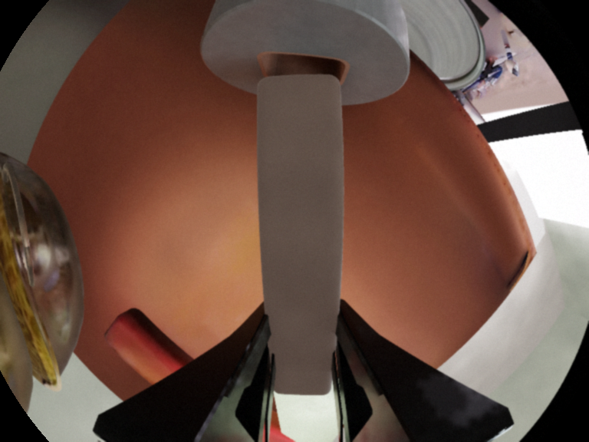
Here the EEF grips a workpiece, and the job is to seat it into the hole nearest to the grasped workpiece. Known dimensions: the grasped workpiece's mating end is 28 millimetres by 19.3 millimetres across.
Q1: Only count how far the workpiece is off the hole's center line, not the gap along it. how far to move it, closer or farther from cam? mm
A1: farther, 2 mm

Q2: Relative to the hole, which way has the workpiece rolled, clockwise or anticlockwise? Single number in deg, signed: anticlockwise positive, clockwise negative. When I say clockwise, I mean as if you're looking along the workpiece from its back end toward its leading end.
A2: +2

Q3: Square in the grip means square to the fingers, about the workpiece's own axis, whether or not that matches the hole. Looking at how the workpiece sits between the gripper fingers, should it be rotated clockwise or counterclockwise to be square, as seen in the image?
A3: Clockwise

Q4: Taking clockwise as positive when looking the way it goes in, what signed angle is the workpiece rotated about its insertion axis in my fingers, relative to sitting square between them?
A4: -3°

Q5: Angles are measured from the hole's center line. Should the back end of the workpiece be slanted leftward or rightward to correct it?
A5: It should be slanted leftward.

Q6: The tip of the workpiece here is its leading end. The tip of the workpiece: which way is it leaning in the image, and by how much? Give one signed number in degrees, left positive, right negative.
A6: 8°

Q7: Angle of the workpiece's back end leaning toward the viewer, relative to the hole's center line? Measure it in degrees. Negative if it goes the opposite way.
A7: -1

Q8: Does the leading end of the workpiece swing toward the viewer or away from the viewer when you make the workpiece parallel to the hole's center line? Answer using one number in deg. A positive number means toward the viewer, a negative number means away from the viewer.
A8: -1

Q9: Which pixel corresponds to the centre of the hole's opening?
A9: (303, 69)

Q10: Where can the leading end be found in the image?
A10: (298, 82)

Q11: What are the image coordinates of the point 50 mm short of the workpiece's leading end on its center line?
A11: (302, 219)

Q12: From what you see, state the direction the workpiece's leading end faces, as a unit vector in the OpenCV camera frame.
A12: [-0.02, -0.99, -0.16]

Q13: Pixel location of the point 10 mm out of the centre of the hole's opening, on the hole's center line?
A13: (299, 92)

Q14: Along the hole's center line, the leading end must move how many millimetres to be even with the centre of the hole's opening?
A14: 7 mm

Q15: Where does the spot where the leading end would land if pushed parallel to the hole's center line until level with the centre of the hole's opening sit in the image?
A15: (301, 67)

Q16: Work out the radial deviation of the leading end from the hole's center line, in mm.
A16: 2 mm
